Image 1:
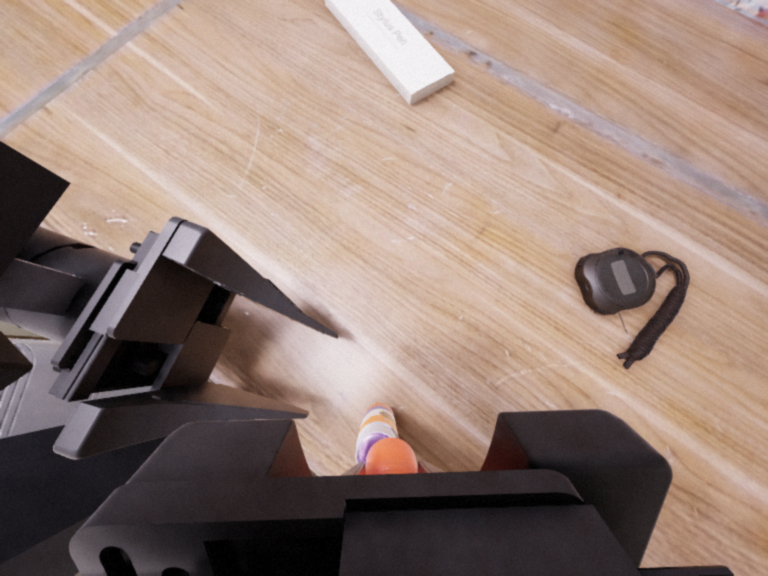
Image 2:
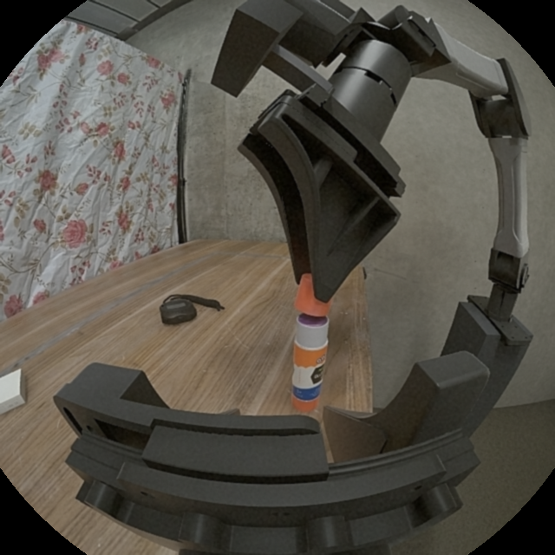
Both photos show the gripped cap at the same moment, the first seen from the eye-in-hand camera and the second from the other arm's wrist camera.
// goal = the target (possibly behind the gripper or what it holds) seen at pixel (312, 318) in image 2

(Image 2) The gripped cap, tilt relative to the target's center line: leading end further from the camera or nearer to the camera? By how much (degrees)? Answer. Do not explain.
6° nearer
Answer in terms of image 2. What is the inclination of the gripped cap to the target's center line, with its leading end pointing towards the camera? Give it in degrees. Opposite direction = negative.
6
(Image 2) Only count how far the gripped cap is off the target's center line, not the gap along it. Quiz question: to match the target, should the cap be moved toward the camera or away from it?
Toward it
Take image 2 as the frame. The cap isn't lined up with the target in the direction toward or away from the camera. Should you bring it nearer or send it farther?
Nearer
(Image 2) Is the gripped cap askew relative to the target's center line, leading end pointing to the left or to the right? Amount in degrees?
11° left
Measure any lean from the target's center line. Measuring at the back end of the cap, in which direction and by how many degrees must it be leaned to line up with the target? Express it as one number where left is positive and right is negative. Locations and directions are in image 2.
+11°
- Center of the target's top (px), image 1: (377, 455)
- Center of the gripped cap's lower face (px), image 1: (390, 462)
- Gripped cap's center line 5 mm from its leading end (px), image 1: (391, 468)
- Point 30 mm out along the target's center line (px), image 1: (376, 477)
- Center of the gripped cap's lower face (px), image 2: (311, 308)
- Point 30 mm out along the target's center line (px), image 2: (315, 281)
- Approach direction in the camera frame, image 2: [0.00, 0.94, 0.34]
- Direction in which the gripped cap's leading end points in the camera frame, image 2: [-0.21, 0.94, 0.26]
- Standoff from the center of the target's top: 4.7 mm
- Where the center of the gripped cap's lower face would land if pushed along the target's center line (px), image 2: (310, 313)
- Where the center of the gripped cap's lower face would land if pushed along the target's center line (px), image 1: (390, 459)
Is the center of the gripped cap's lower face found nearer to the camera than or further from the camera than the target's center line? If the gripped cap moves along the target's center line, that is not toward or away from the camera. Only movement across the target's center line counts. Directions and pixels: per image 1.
Further
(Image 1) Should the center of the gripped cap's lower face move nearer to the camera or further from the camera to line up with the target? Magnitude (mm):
2.2 mm nearer
